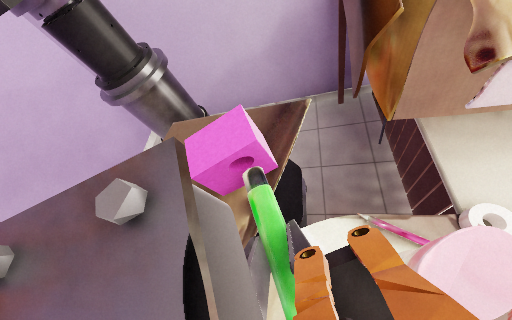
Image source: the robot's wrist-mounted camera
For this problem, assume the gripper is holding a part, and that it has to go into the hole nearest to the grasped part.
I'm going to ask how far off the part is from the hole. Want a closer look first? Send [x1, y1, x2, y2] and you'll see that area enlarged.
[170, 110, 320, 260]
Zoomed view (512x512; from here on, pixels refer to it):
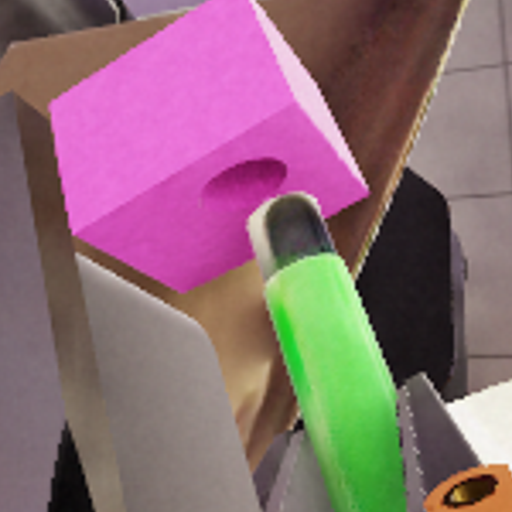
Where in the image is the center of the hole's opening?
(243, 186)
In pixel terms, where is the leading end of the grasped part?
(279, 209)
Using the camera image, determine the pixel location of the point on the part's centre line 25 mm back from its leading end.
(309, 292)
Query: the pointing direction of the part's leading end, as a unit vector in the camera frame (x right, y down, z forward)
[-0.29, -0.75, 0.59]
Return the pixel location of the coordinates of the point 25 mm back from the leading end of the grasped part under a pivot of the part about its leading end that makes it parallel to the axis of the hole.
(311, 292)
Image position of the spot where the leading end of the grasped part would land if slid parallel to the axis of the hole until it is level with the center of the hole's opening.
(269, 184)
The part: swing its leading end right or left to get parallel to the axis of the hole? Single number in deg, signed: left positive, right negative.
1.2
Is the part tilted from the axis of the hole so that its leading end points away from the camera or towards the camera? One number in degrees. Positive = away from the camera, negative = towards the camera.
0.6
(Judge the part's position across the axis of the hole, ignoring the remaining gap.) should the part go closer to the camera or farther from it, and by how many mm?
closer to the camera, 4 mm
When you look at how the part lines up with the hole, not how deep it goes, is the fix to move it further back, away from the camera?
No
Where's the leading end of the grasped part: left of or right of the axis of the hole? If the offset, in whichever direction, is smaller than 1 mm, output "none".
Right
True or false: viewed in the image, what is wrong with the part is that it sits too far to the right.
True
